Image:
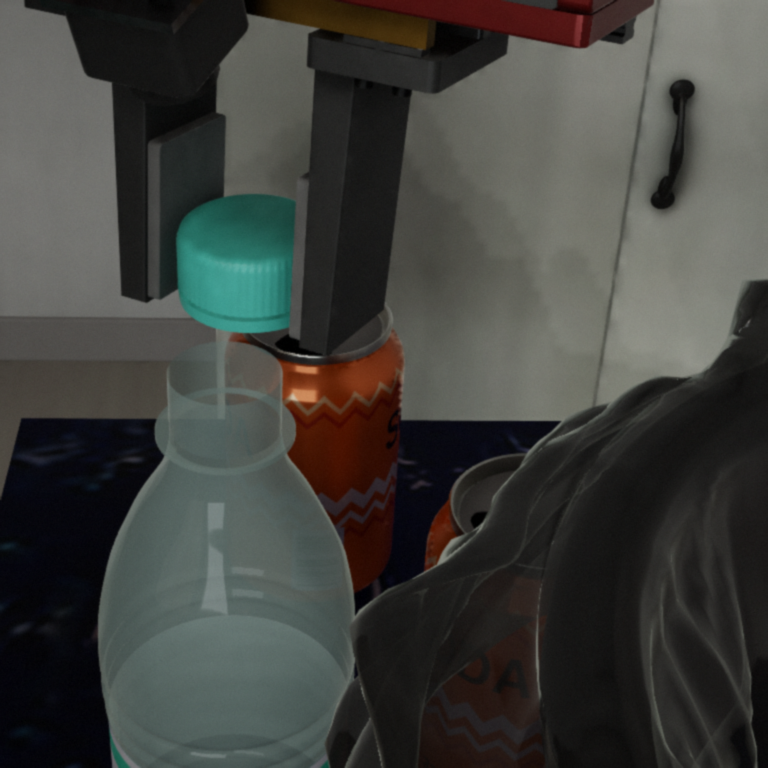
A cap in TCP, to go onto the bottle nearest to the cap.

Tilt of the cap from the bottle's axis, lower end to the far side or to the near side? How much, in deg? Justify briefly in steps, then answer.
If it were straight, the cap would be seen about 59° from end-on
It's seen about 58° from end-on
Its rear end leans 59 - 58 = 1° to the near side, so its lower end points to the far side
Answer: 1° to the far side
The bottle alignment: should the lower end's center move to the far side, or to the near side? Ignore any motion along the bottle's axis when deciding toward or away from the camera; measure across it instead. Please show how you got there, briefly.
Lower end at [253, 291], bottle at [225, 425]
Gap along the axis ≈ 28.2 mm
Pushed straight on, it lands at [253, 395]
Its miss has a component of 29.9 px to the far side
Scale that way ≈ 2.5 px/mm
Offset = 29.9 / 2.5 = 12.0 mm
Answer: near side
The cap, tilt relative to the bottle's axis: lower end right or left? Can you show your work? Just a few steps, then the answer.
Lower end at [253, 291]
10 mm back along its center line: [252, 253]
If it were straight, that would be at [253, 252]
The difference has a component of 1.8 px left
At about 4.56 px/mm, that's 1.8 / 4.56 = 0.4 mm
Its rear end leans asin(0.4 / 10) = 2° that way, so its lower end points right
Answer: right
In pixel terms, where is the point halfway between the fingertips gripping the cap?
[253, 298]
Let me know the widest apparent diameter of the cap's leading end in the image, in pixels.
149
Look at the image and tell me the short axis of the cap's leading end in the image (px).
79
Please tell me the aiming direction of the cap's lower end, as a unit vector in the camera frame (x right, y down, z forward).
[-0.01, 0.81, 0.59]
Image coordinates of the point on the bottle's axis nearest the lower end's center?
[224, 319]
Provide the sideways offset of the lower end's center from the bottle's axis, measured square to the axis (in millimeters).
13.7
